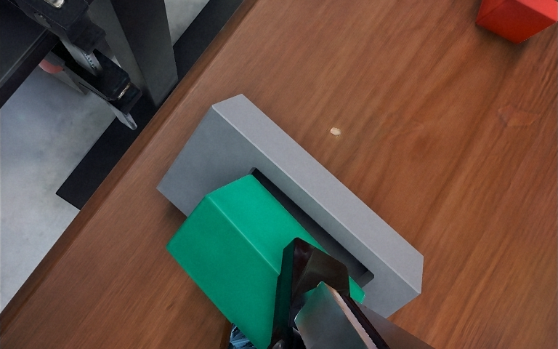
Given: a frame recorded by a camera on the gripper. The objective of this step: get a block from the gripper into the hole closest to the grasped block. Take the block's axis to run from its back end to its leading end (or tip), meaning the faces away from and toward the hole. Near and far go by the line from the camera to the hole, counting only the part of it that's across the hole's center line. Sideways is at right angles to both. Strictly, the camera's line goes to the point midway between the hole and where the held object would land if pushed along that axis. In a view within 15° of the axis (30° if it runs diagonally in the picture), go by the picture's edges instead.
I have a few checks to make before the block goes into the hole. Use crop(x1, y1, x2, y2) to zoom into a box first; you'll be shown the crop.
crop(170, 90, 420, 340)
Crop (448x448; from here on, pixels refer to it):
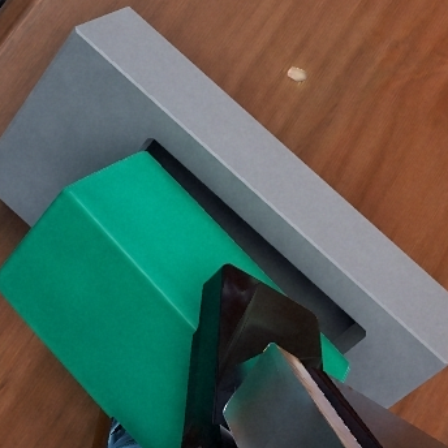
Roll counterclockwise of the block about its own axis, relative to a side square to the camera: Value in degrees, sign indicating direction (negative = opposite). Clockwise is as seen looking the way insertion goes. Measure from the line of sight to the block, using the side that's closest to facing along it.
1
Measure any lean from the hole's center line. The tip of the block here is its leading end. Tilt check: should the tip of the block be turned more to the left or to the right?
left
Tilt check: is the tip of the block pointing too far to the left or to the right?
right
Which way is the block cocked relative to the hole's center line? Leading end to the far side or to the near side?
Far side
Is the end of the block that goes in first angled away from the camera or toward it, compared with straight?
away
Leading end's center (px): (205, 293)
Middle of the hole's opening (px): (216, 275)
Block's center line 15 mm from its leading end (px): (172, 324)
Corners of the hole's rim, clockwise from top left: (149, 134), (370, 333), (278, 407), (77, 223)
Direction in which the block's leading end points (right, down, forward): [0.43, -0.22, 0.88]
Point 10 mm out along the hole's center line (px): (201, 299)
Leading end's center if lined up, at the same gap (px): (205, 292)
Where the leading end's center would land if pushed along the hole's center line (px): (216, 276)
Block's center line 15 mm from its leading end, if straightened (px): (179, 333)
